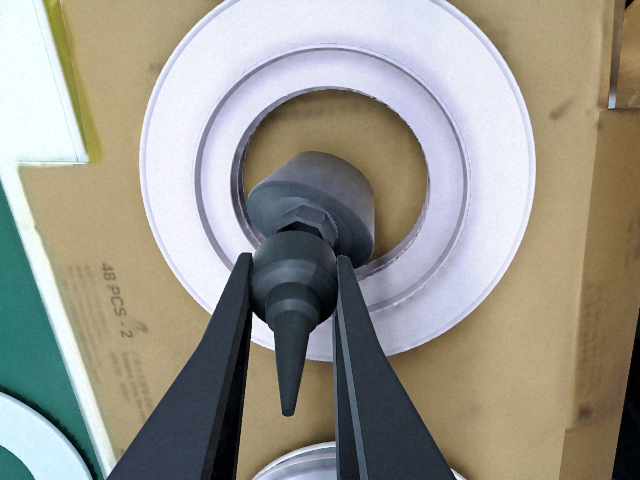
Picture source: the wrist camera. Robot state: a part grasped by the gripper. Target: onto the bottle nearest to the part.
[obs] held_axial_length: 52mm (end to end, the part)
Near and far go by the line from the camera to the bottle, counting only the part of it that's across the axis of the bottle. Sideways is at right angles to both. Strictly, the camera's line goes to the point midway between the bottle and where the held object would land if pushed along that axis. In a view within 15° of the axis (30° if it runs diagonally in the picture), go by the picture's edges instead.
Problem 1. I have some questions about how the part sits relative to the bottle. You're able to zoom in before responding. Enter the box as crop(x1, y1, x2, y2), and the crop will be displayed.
crop(140, 200, 410, 470)
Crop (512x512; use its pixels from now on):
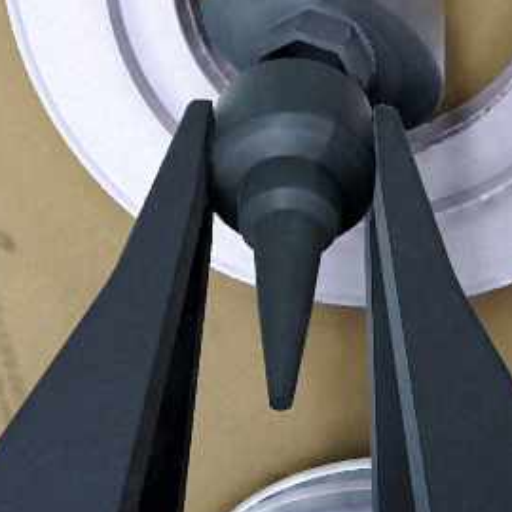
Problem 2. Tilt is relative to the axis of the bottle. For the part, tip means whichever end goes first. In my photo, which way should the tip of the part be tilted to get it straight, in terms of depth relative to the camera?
Away from the camera
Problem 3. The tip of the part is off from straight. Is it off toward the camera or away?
toward
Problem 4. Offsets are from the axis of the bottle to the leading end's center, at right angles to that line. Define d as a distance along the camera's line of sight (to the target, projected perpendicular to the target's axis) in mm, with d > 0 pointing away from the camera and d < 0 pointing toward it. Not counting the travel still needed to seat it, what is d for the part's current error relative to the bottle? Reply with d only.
4
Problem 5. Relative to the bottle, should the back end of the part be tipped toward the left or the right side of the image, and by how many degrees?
Toward the left side, 12.9 degrees
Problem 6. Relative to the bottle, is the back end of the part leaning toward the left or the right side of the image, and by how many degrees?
Toward the right side, 12.9 degrees
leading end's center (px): x=293, y=125
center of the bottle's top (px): x=302, y=91
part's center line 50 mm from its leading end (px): x=281, y=388
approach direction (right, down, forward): [0.12, -0.33, 0.94]
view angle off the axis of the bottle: 22.5°
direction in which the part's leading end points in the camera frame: [-0.02, -0.54, 0.84]
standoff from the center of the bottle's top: 4 mm
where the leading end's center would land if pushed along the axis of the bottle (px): x=297, y=115
